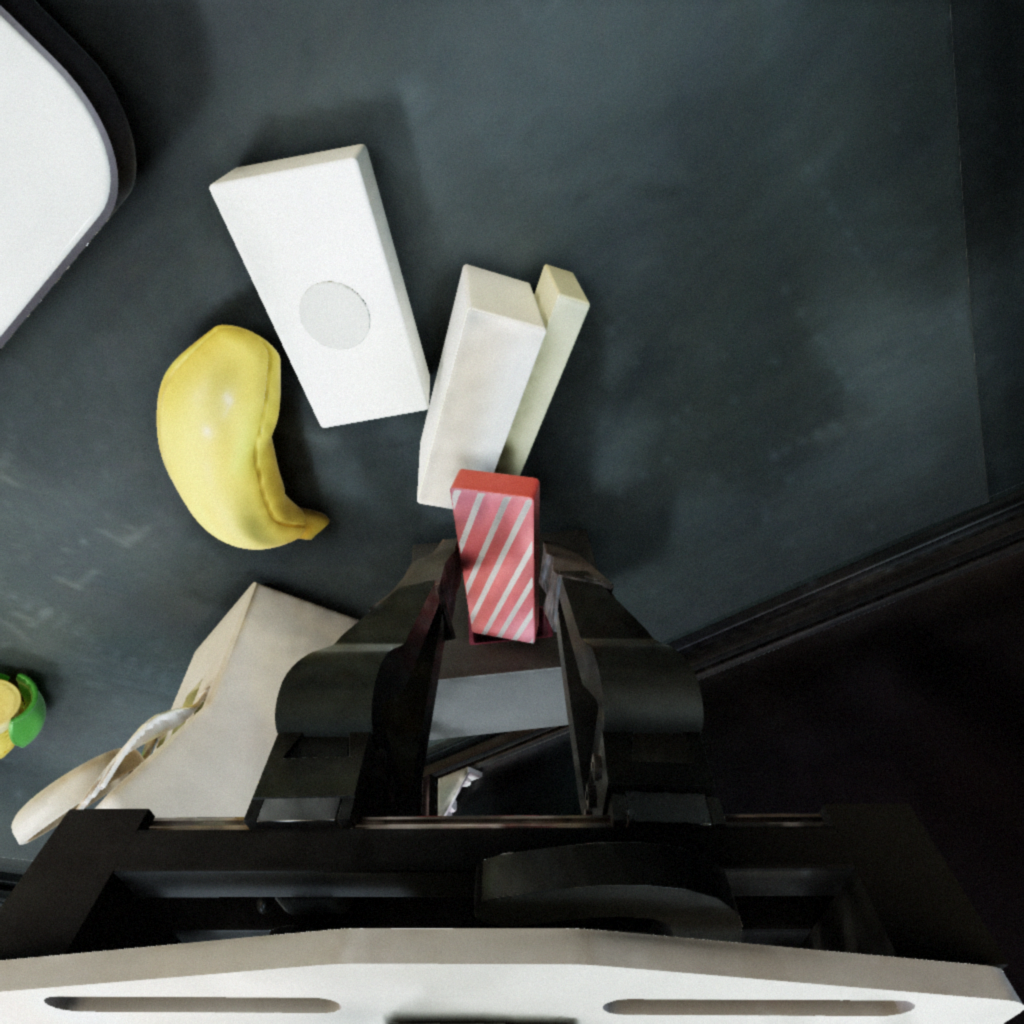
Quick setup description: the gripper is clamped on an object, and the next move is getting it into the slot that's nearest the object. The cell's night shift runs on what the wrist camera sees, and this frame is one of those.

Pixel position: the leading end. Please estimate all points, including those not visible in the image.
(505, 628)

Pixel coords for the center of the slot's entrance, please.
(509, 624)

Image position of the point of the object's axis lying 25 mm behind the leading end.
(502, 589)

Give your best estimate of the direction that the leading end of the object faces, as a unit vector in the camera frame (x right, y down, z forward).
[0.03, 0.72, 0.70]

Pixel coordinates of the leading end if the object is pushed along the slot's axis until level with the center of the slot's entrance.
(505, 631)

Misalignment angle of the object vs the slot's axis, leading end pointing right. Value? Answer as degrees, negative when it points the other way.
0

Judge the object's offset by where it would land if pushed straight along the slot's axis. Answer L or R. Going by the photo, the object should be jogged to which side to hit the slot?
R

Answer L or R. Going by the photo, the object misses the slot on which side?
L

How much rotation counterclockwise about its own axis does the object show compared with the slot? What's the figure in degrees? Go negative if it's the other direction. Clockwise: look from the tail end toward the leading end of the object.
-19

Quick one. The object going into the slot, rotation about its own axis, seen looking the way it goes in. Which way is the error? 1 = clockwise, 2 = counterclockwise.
1

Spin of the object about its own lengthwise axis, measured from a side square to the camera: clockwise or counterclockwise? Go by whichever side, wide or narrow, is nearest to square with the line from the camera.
clockwise

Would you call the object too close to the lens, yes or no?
Yes

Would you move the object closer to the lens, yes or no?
No

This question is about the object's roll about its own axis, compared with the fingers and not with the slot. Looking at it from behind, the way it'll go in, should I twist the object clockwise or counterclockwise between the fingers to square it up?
counterclockwise

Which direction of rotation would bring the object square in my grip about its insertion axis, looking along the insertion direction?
Counterclockwise

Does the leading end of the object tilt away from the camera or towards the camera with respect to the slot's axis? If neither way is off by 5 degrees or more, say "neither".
neither

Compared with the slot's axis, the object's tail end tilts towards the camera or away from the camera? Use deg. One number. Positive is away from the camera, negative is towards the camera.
-1
